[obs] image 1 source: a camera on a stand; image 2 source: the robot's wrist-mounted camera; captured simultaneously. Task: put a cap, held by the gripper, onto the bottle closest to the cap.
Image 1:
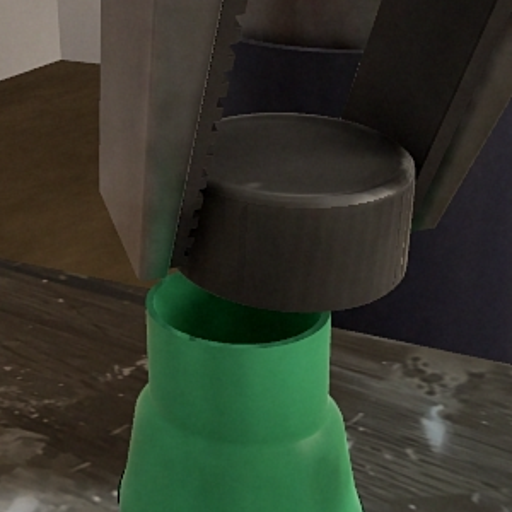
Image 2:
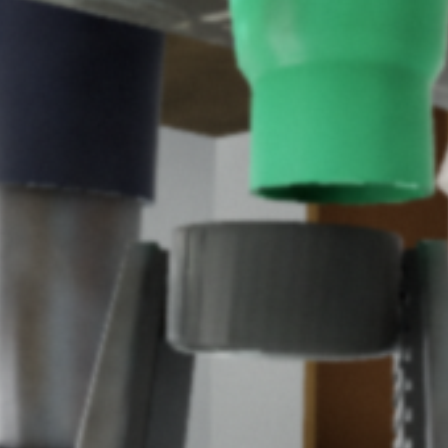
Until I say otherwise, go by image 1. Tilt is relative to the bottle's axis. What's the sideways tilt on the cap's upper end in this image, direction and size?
Right, 2°
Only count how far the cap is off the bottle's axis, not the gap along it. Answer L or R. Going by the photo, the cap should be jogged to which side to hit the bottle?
L
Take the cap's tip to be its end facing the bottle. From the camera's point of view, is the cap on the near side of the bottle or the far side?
The far side.
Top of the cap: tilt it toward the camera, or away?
Away
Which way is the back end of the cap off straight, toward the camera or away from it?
Toward the camera, by 4°.
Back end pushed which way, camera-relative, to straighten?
Away from the camera.
